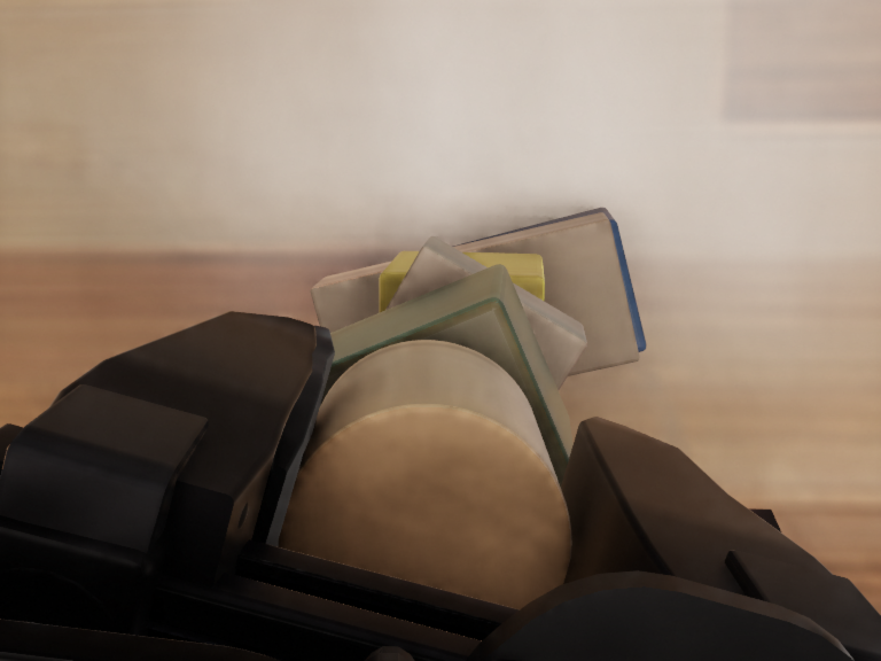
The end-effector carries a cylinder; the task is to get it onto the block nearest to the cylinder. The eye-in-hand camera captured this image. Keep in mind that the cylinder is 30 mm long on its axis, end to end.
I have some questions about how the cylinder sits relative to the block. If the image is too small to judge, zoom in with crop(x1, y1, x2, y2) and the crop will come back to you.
crop(160, 160, 630, 630)
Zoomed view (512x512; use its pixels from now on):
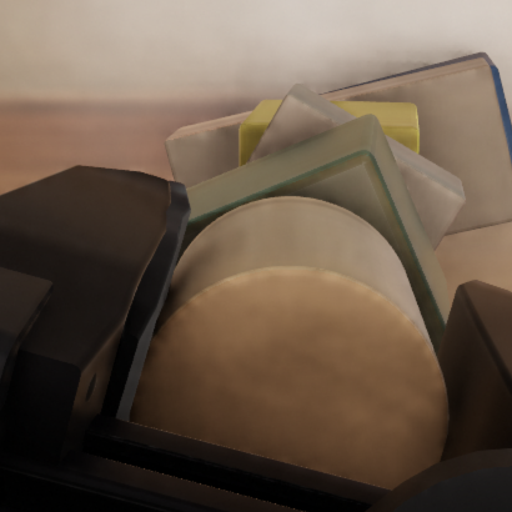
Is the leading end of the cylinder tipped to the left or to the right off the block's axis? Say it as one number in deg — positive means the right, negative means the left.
-5
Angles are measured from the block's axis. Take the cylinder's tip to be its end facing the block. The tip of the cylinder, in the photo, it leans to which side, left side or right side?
left
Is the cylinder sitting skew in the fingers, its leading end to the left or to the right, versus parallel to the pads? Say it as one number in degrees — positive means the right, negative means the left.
0
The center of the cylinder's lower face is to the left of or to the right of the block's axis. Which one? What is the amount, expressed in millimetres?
left, 0.1 mm
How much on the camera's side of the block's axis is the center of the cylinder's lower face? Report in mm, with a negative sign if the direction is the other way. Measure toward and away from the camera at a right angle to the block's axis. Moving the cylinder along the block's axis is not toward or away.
-0.4
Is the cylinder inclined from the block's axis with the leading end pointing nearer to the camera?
no
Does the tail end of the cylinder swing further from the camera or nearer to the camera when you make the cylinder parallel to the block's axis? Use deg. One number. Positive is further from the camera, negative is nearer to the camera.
+2
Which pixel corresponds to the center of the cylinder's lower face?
(289, 316)
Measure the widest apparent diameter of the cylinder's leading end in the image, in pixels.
248 px
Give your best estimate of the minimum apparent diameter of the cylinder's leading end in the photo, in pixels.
236 px
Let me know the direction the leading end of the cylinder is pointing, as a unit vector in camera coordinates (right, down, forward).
[-0.01, -0.19, 0.98]
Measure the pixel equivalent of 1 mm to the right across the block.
8.7
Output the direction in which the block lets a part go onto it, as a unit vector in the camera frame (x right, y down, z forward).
[0.08, -0.21, 0.98]
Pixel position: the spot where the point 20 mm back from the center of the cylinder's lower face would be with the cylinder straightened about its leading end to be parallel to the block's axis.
(270, 382)
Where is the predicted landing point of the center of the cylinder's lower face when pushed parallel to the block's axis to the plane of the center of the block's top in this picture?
(292, 308)
